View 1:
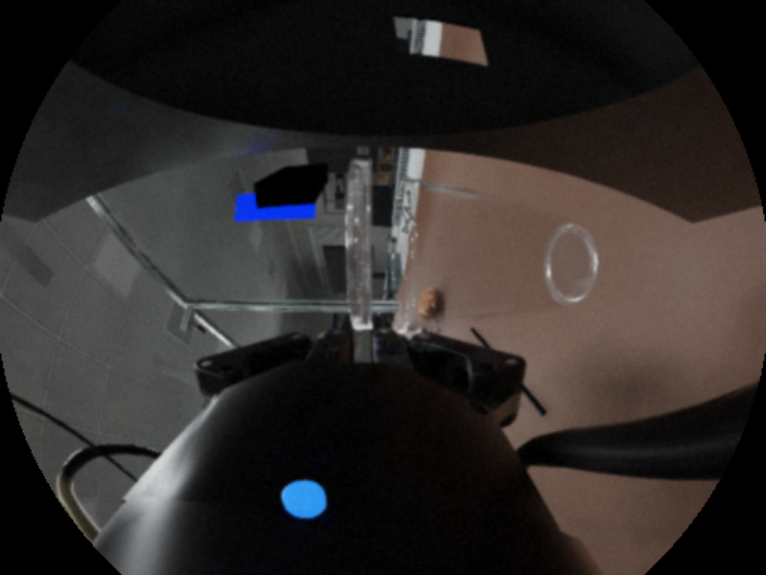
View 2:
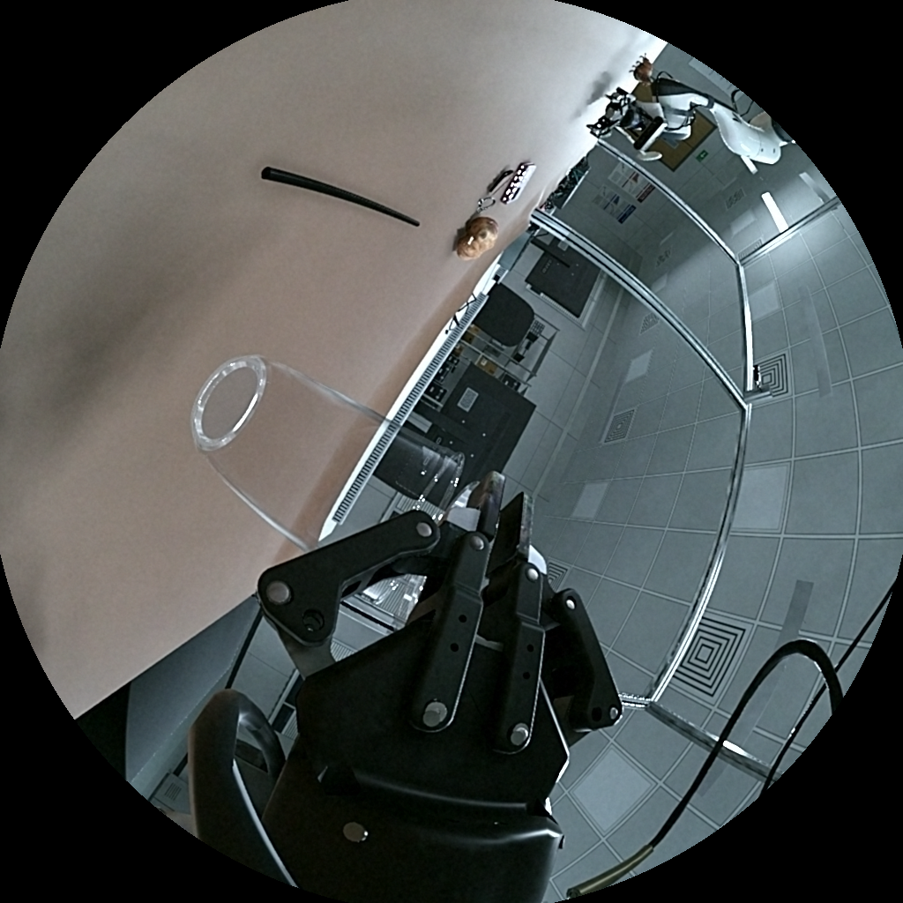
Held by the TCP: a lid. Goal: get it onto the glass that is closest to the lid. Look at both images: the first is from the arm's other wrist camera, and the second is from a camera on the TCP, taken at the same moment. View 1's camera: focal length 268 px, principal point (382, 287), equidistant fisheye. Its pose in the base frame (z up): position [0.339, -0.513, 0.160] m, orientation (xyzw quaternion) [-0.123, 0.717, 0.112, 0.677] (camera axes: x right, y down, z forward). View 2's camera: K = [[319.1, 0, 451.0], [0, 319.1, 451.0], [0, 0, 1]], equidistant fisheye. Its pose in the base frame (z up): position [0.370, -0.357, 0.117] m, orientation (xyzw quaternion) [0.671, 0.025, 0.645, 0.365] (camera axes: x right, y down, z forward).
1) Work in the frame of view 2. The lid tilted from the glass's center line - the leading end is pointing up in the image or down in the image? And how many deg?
2° down

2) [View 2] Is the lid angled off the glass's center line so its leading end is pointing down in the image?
Yes

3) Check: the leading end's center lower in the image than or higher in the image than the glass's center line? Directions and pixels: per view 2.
Lower

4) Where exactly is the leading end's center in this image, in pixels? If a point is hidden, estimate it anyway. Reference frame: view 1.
(372, 243)

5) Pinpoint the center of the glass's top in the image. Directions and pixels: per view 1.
(398, 255)

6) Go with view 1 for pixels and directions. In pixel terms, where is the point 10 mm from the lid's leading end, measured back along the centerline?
(355, 244)

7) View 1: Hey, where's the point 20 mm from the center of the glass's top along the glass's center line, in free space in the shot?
(366, 254)

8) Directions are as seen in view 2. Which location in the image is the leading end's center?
(433, 557)

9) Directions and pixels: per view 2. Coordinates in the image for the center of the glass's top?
(417, 528)

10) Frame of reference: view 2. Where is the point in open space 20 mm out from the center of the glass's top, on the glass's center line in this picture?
(447, 545)

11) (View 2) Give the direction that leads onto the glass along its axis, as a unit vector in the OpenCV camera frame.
[-0.85, -0.52, -0.10]

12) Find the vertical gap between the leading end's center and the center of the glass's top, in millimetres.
16

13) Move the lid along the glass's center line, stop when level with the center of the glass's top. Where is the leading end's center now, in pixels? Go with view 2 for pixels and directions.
(408, 543)

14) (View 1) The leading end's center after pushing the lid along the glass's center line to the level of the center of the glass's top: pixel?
(400, 244)

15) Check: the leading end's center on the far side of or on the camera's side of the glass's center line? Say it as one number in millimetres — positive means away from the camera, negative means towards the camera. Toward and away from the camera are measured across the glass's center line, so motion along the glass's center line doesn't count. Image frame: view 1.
-8
